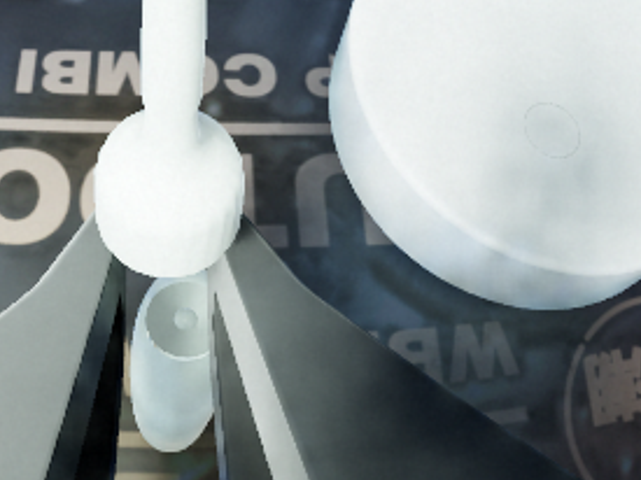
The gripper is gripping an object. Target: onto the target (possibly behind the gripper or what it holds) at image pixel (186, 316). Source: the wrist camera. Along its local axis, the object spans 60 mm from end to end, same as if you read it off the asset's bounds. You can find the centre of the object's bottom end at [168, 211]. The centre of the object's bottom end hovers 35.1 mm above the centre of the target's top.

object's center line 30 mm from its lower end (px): [172, 68]
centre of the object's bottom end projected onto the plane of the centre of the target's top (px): [162, 296]
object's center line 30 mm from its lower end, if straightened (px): [177, 76]
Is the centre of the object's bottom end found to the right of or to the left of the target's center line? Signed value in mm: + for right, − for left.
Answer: -4.3
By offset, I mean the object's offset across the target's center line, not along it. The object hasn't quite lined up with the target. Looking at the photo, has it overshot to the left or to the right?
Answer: It has overshot to the left.
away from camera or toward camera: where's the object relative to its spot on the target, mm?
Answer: away from camera, 3.0 mm
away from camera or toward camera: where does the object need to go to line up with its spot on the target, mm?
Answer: toward camera, 3.0 mm
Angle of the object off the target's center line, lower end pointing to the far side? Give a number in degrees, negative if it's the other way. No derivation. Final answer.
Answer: -1.7
